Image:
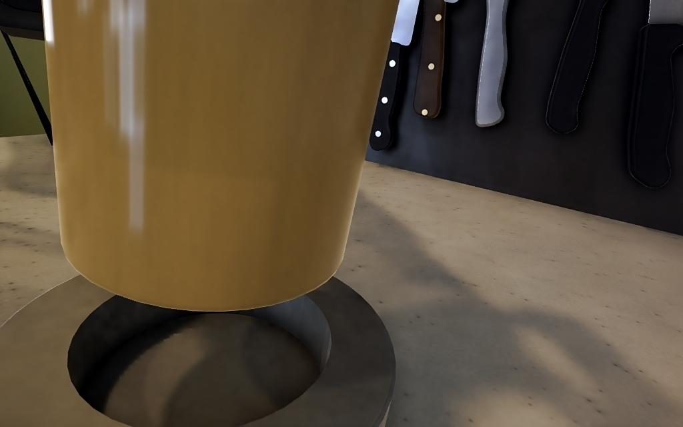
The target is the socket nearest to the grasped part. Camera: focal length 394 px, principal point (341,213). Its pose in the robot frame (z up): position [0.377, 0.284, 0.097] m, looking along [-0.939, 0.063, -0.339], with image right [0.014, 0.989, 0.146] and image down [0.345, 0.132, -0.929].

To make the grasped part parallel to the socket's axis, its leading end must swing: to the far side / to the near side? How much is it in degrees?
Near side, 2 degrees

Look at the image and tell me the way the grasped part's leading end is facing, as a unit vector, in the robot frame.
[-0.03, -0.04, -1.00]

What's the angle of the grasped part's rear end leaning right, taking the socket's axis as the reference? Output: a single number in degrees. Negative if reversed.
2

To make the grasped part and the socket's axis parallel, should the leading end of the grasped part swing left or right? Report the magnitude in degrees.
Right, 2 degrees

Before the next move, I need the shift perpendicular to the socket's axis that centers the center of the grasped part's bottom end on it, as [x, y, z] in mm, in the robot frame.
[0.8, 0.0, 0.0]

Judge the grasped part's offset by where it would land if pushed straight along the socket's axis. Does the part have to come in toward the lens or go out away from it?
in

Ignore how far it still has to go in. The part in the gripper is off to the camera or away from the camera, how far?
Away from the camera, 0.7 mm.

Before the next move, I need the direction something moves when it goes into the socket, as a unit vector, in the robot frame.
[0.00, 0.00, -1.00]

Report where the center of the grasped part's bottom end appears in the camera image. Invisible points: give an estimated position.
(217,235)

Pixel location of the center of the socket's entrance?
(212,328)

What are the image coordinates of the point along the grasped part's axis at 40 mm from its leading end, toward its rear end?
(233,46)

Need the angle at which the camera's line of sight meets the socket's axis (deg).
53 degrees

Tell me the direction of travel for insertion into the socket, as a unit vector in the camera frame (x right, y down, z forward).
[-0.15, 0.93, 0.34]

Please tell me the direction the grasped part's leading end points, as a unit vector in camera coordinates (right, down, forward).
[-0.19, 0.91, 0.37]

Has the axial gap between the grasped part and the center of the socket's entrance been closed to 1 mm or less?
No

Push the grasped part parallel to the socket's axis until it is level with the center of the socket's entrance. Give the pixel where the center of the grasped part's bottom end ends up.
(213,326)
